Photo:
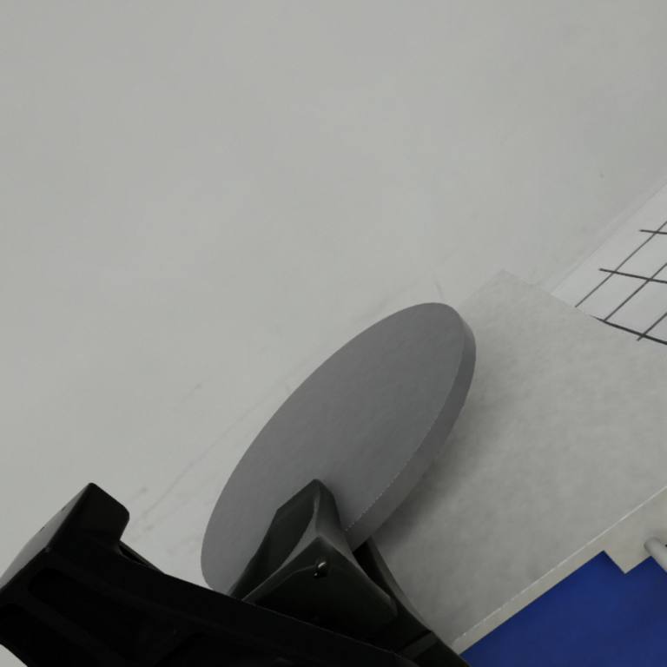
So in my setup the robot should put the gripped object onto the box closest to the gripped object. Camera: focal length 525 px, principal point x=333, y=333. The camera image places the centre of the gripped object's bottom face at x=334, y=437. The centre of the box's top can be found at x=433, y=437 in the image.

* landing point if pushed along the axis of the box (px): x=389, y=489
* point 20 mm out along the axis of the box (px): x=406, y=410

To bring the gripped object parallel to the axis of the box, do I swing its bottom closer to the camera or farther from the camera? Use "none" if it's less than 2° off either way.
farther

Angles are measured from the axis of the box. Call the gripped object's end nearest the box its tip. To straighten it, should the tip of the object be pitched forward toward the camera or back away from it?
The tip should be pitched back away from the camera.
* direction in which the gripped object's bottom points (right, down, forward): [0.69, 0.68, 0.24]
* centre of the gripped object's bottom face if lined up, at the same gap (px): x=381, y=384
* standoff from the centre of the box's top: 38.3 mm
